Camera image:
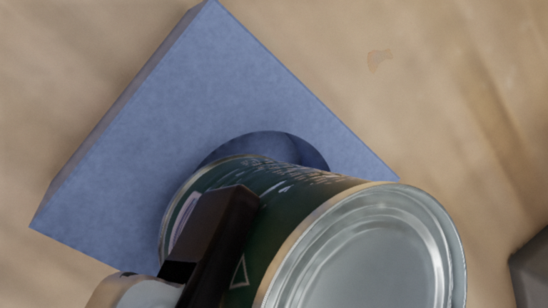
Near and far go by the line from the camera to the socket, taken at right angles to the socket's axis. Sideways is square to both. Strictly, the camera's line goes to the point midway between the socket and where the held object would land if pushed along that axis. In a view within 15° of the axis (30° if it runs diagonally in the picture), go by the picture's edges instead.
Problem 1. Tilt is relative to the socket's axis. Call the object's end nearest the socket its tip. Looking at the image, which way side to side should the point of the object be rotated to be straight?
Right
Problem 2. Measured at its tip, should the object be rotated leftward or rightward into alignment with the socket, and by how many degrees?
Rightward, 11°
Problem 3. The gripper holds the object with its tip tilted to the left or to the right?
The tip is tilted to the left.
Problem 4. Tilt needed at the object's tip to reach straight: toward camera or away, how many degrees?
Toward, 2°
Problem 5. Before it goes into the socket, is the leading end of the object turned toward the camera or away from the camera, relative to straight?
away
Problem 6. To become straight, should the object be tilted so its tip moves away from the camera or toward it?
It should be tilted so its tip moves toward the camera.
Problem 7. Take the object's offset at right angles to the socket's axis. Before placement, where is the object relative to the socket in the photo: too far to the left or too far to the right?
It's too far to the left.
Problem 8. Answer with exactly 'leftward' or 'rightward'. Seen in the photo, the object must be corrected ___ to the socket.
rightward
